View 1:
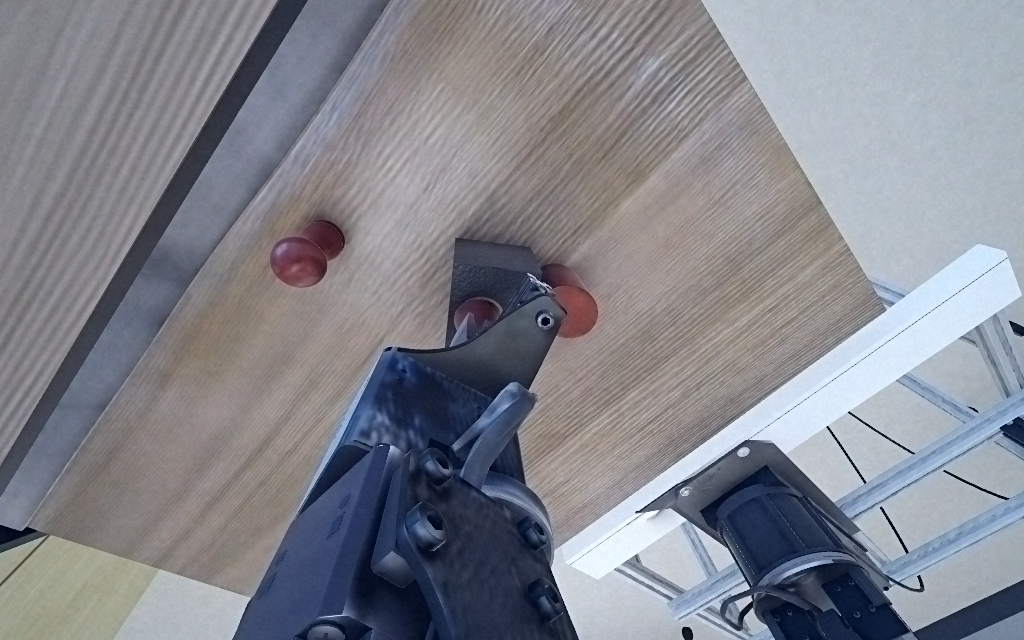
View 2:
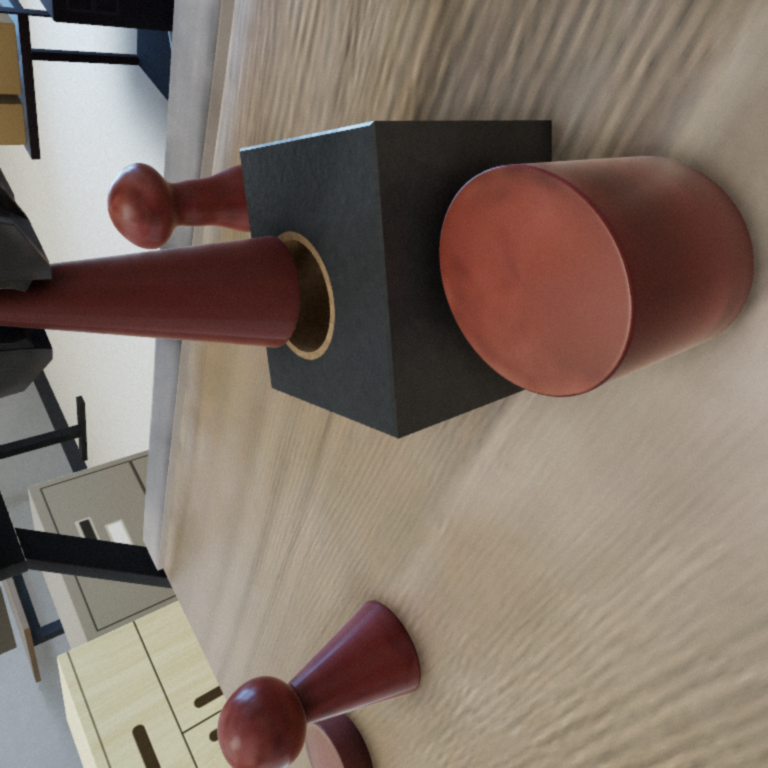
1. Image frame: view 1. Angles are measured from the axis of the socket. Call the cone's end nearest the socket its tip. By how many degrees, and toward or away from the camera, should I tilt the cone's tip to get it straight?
8 degrees, toward the camera.

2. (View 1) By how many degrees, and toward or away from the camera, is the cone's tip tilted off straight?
8 degrees, away from the camera.

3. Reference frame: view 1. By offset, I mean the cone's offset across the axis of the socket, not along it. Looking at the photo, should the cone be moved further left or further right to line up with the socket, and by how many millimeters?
Further right, 3 mm

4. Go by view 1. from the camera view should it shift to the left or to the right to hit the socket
to the right

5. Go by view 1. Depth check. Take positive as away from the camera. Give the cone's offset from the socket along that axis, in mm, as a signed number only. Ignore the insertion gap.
-2

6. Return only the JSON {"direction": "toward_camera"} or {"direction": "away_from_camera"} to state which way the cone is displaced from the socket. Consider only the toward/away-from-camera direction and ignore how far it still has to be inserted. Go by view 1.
{"direction": "toward_camera"}
